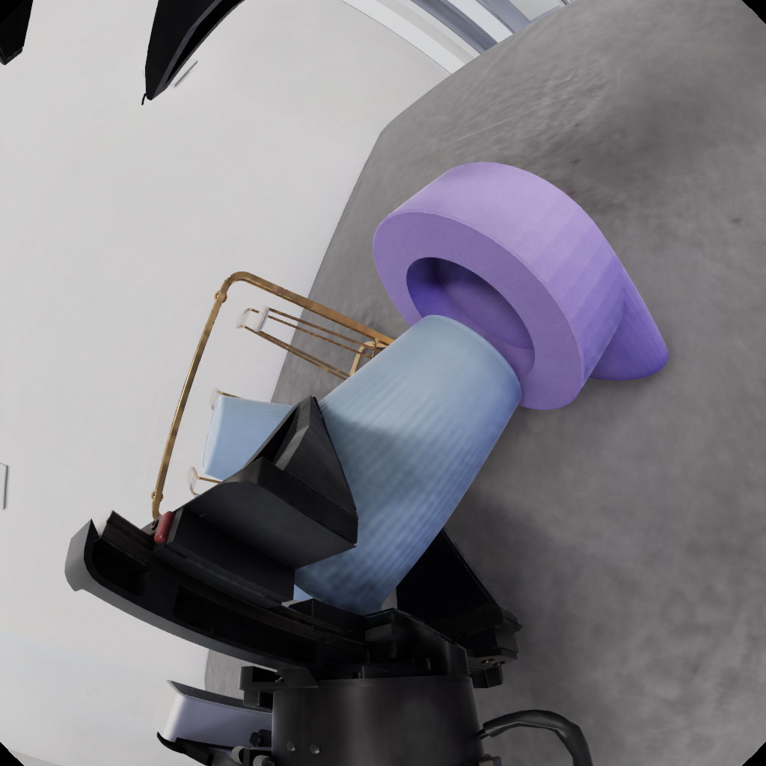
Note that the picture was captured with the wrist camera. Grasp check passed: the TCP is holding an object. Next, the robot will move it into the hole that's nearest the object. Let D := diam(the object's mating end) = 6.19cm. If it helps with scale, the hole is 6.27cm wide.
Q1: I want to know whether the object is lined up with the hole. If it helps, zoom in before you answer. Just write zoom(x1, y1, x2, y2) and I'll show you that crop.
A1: zoom(280, 180, 680, 580)
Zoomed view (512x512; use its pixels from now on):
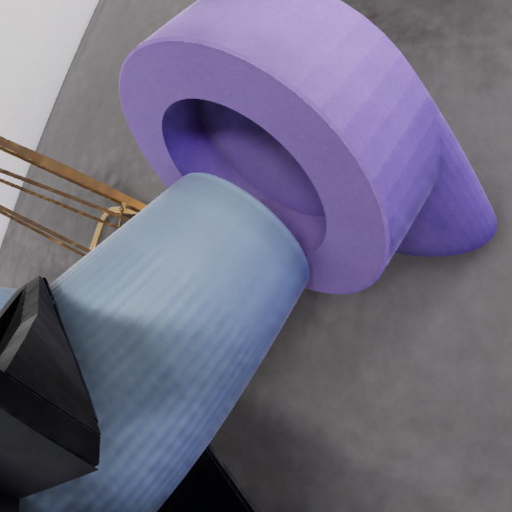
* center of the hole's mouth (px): (238, 182)
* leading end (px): (243, 231)
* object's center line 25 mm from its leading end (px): (198, 284)
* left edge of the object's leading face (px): (182, 178)
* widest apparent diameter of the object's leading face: 163 px
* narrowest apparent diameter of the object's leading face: 61 px
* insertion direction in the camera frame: [0.67, -0.71, 0.19]
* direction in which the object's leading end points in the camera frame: [0.67, -0.73, 0.17]
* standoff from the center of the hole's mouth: 1.3 mm
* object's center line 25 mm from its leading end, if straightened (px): (198, 283)
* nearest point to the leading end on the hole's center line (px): (236, 185)
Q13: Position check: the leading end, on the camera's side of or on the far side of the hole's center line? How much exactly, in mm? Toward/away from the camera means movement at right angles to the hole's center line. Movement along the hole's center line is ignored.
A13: 23.5 mm to the far side
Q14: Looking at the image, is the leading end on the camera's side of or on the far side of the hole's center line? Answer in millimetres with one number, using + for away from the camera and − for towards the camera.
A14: 23.5
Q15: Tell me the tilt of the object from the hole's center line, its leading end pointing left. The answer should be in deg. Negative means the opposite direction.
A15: 1
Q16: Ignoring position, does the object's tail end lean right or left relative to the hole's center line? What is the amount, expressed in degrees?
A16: 1 degree right
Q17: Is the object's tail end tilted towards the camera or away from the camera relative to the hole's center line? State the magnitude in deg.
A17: 1 degree away
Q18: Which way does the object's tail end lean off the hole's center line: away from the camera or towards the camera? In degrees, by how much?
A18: 1 degree away
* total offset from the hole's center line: 26.3 mm
